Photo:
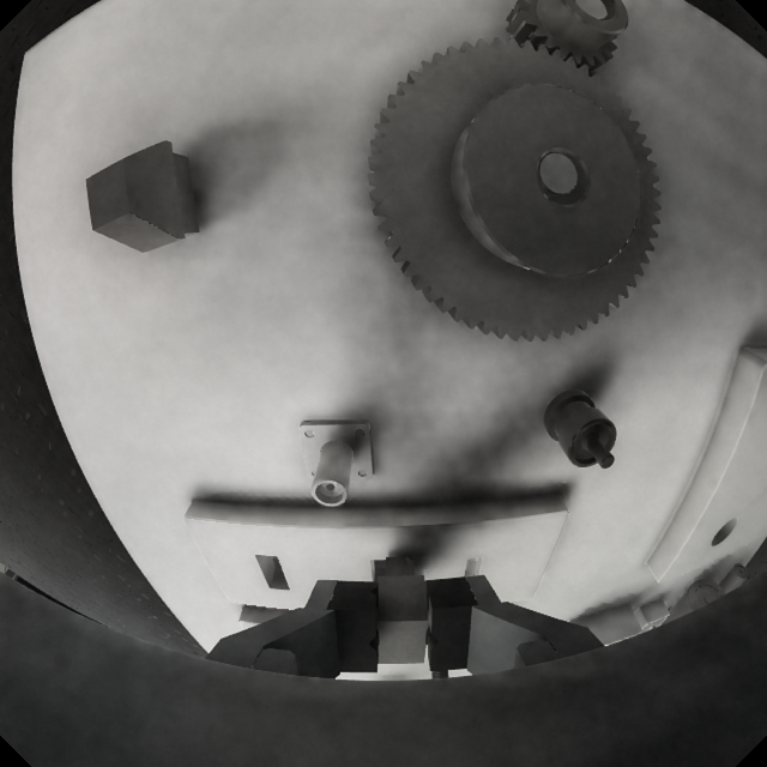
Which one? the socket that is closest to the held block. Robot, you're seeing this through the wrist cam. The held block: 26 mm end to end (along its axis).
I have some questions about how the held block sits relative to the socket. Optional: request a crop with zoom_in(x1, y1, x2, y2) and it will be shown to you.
zoom_in(290, 520, 470, 700)
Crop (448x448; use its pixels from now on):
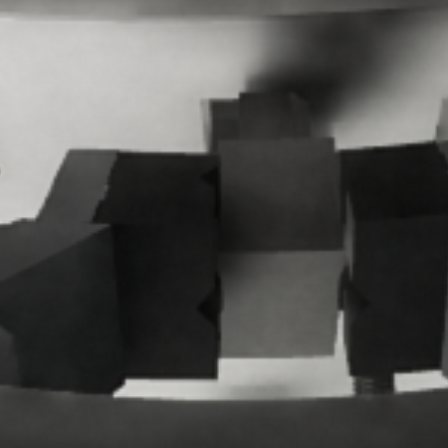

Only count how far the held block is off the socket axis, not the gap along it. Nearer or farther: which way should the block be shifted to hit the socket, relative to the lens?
Farther

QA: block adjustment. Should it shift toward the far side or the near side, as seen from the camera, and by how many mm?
Far side, 3.9 mm

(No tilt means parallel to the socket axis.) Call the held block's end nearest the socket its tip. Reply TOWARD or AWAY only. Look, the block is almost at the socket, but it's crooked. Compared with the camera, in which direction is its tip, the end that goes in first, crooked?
AWAY

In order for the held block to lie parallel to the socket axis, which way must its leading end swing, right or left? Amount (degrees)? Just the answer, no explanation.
0°
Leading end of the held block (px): x=273, y=139
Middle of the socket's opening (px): x=244, y=142
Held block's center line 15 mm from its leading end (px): x=276, y=232
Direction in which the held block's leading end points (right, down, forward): [0.01, -0.26, 0.97]
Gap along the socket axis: 2.3 mm
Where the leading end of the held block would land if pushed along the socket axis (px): x=272, y=124
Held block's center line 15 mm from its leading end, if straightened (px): x=277, y=243
